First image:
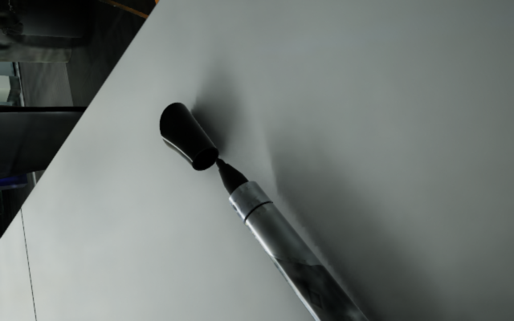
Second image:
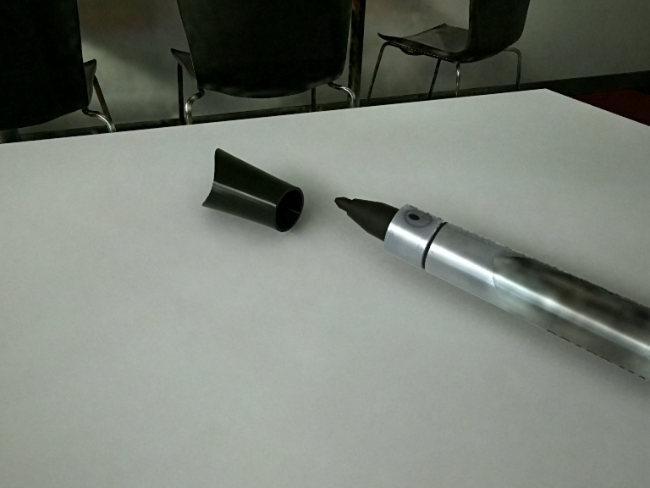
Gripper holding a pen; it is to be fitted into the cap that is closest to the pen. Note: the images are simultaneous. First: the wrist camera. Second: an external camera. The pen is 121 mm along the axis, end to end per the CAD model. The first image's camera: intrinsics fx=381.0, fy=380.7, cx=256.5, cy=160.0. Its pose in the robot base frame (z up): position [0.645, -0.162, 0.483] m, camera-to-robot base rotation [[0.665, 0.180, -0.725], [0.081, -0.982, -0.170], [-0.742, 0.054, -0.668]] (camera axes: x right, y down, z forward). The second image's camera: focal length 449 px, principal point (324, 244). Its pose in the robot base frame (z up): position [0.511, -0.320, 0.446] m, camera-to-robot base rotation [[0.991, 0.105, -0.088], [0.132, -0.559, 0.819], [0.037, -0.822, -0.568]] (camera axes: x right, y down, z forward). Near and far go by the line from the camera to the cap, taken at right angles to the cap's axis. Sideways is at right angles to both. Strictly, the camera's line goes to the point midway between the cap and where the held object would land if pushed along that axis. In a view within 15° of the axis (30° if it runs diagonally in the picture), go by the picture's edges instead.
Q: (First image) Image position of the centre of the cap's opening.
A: (205, 158)
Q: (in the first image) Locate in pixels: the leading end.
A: (216, 158)
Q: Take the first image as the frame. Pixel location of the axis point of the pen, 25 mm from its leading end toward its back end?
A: (244, 195)
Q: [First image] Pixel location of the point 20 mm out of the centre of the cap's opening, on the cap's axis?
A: (225, 184)
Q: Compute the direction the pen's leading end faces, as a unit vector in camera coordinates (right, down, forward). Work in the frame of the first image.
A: [-0.56, -0.66, 0.51]
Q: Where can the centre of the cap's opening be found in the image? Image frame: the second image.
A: (289, 209)
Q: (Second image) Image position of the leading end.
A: (335, 199)
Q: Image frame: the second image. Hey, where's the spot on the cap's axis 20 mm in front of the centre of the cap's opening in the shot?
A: (340, 231)
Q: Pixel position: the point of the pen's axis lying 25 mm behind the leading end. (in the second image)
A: (401, 230)
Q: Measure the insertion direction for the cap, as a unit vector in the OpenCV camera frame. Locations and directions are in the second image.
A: [-0.81, -0.37, 0.45]
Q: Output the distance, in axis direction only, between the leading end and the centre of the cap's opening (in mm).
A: 11
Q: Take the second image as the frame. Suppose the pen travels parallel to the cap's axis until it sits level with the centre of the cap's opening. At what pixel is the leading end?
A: (307, 188)
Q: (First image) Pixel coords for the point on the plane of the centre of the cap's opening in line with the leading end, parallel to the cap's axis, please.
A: (205, 144)
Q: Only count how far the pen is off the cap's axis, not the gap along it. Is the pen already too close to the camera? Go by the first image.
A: Yes
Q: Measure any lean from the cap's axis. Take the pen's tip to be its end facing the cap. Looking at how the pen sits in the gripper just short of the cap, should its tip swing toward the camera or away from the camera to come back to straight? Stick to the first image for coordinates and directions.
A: Its tip should swing 3° away from the camera.
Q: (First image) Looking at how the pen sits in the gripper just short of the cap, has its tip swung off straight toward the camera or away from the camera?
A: Its tip has swung 3° toward the camera.
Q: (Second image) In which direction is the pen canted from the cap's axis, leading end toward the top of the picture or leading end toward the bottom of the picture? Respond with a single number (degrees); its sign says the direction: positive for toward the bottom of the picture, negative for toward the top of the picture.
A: -3
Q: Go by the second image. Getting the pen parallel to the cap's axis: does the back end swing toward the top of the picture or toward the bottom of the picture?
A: Up
